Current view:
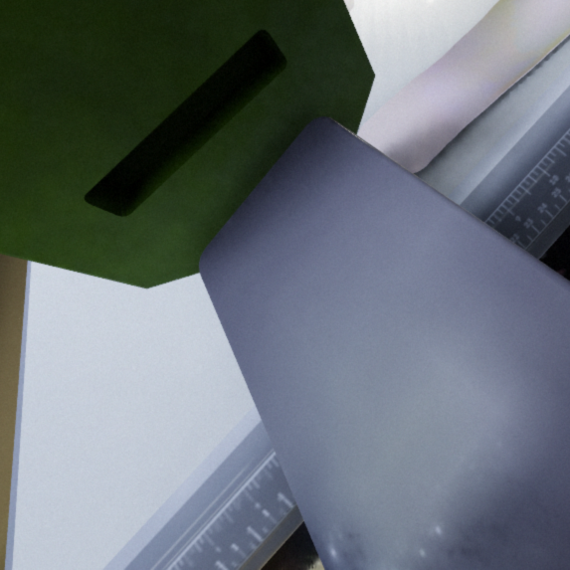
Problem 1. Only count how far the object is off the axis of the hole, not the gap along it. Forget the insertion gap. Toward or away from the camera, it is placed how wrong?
Too far away from the camera
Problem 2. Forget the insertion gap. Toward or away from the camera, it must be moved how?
Toward the camera
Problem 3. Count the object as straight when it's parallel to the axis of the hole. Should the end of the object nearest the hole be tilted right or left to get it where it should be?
right
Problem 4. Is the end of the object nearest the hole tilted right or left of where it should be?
left
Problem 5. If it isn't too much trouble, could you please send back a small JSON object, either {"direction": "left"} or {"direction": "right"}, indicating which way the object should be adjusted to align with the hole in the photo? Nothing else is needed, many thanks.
{"direction": "left"}
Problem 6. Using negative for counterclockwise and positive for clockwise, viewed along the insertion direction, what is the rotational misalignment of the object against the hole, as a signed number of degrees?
-7°
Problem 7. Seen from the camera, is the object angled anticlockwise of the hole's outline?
Yes
